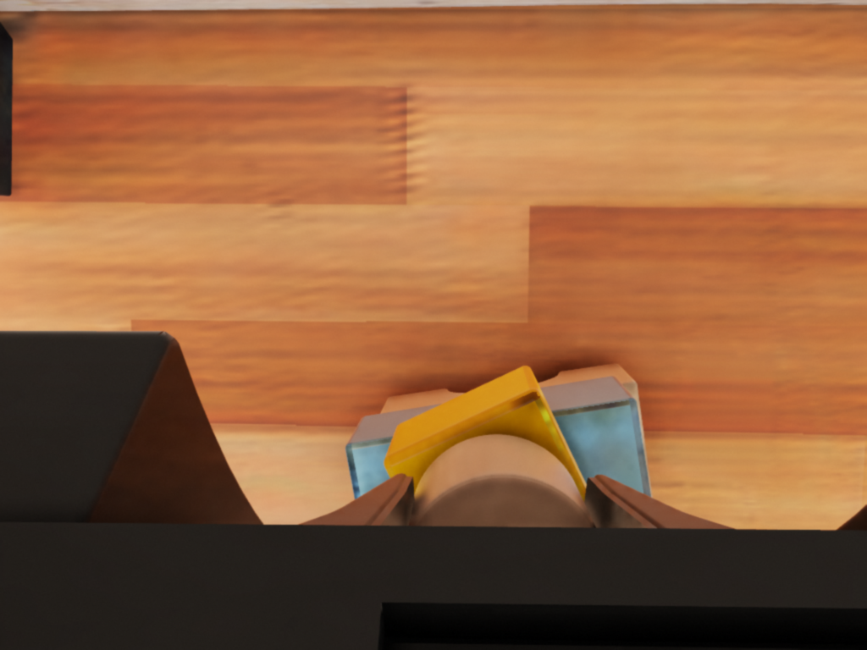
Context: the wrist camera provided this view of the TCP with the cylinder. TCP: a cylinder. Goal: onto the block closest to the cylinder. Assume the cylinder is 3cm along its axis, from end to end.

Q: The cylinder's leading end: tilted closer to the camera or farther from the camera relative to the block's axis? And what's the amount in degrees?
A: farther, 2 deg

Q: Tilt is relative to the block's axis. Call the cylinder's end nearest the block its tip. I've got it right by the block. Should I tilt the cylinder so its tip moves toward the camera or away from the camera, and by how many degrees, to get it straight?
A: Tip toward the camera, 2°

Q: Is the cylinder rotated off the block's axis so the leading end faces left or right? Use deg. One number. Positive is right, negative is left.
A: 0

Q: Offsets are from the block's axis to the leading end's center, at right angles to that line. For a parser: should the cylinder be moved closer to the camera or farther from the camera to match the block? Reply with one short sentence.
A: It should be moved closer to the camera.
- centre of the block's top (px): (495, 500)
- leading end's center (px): (496, 517)
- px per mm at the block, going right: 5.8
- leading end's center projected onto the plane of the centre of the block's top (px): (496, 513)
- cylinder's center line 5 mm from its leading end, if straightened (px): (497, 527)
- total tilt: 2 deg
